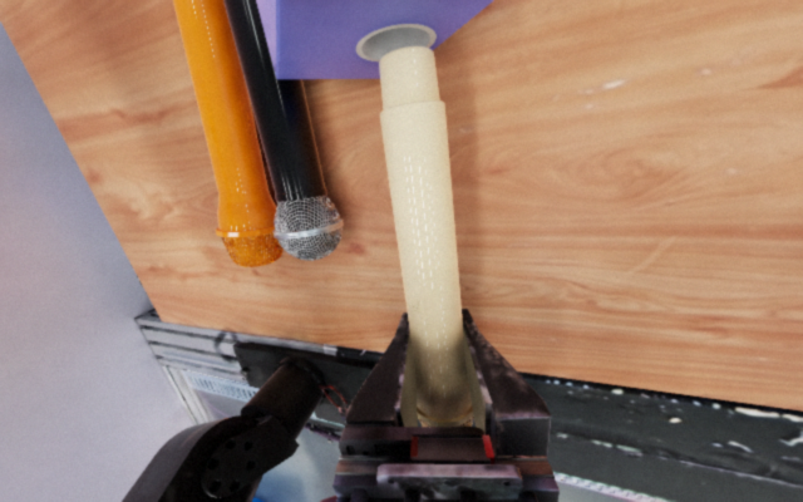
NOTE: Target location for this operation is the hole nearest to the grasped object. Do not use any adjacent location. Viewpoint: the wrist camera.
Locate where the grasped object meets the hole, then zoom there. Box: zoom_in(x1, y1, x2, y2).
zoom_in(290, 0, 610, 320)
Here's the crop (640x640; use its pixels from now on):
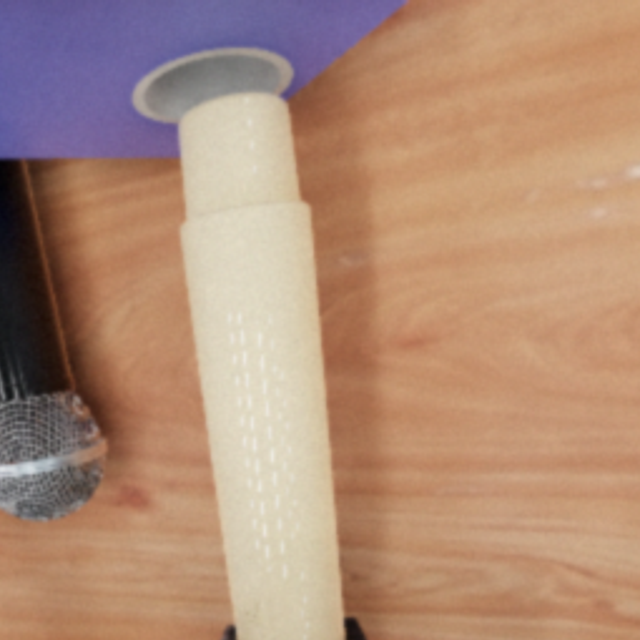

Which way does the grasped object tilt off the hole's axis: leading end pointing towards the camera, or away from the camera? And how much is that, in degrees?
0.0 degrees

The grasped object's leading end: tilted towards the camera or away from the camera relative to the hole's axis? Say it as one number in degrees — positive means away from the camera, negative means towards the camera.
0.0

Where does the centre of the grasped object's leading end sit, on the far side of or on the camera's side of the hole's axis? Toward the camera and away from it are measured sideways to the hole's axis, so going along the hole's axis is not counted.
Camera's side

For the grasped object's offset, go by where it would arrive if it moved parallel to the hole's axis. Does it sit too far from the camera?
No.

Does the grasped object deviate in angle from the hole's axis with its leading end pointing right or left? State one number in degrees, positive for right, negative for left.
-0.3
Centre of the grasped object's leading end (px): (232, 115)
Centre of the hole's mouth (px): (212, 91)
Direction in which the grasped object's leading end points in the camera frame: [-0.14, -0.93, -0.34]
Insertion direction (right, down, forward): [-0.13, -0.93, -0.34]
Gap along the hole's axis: 7.3 mm
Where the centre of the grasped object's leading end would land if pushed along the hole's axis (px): (228, 75)
